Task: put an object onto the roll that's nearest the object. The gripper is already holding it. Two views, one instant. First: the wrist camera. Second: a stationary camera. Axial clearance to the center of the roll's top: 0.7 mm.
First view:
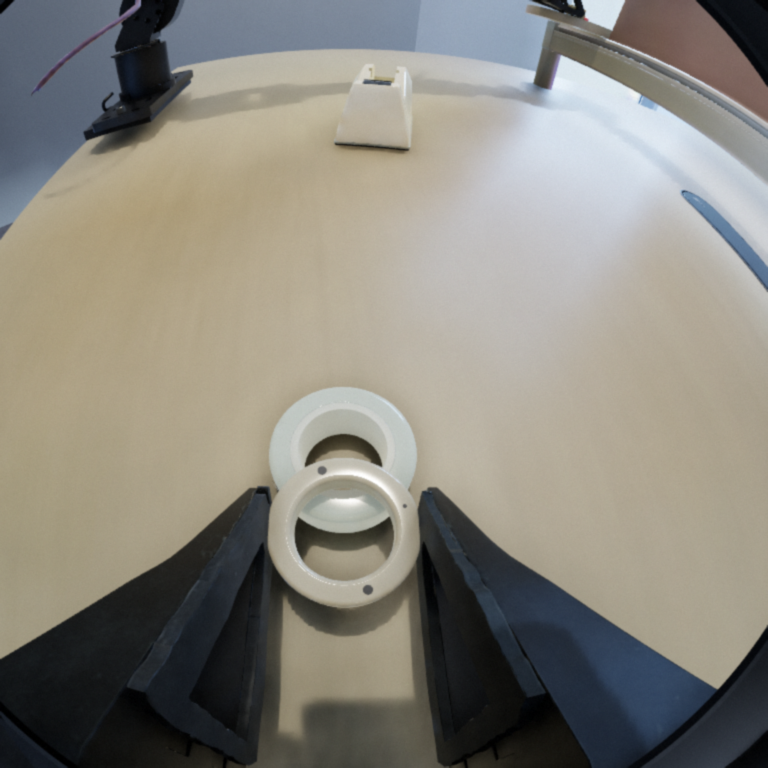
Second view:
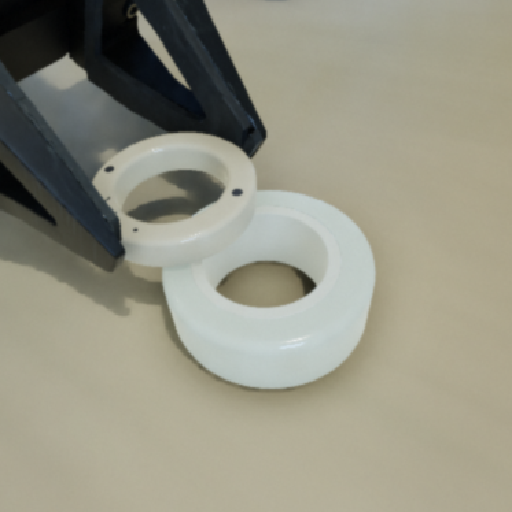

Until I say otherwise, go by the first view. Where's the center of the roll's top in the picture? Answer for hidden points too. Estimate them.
(342, 447)
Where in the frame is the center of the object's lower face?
(344, 535)
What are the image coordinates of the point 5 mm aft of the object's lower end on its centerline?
(343, 531)
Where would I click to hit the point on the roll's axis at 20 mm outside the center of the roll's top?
(341, 414)
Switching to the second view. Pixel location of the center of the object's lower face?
(175, 206)
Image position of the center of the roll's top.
(263, 256)
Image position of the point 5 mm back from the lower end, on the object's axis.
(171, 190)
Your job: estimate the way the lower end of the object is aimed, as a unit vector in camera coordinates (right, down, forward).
[0.16, 0.67, 0.72]
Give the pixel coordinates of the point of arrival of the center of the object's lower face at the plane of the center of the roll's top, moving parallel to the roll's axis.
(175, 208)
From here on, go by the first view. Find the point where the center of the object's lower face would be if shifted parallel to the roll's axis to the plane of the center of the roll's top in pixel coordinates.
(344, 535)
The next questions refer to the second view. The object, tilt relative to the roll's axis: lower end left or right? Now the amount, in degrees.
1° left
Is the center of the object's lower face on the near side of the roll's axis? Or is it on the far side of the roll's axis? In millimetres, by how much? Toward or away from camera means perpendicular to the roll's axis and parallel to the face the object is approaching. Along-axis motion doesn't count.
19.0 mm to the far side
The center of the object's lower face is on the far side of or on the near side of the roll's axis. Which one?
far side
